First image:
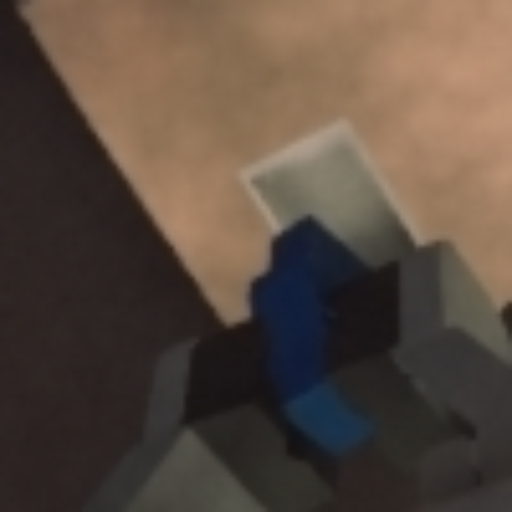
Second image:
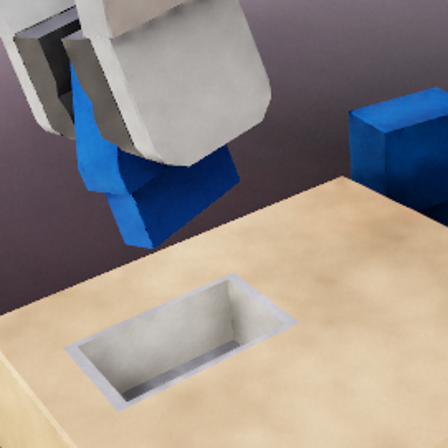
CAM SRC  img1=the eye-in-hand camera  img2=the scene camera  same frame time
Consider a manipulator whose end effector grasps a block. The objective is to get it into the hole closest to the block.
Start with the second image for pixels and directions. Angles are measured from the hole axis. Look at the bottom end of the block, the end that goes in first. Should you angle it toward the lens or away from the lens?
away
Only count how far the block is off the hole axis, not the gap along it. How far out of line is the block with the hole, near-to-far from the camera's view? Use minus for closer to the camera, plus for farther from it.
+1.9 mm
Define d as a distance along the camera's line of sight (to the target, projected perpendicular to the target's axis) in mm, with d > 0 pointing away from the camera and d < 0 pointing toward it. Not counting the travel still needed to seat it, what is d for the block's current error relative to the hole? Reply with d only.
1.9
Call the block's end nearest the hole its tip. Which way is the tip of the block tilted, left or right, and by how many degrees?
Right, 15 degrees
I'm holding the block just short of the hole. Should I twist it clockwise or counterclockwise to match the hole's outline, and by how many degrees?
Clockwise, 12 degrees.
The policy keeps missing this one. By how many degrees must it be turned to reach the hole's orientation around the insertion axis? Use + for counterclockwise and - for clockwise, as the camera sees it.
-12°
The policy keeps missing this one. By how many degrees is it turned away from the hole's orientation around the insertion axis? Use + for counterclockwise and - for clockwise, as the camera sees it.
12°
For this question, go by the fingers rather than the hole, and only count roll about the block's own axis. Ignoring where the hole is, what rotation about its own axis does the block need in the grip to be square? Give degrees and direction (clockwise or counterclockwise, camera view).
12° clockwise
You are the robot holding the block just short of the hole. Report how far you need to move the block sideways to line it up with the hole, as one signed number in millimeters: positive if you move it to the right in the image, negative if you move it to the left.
-2.1 mm
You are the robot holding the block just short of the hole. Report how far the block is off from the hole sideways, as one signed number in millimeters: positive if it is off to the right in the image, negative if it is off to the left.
+2.1 mm
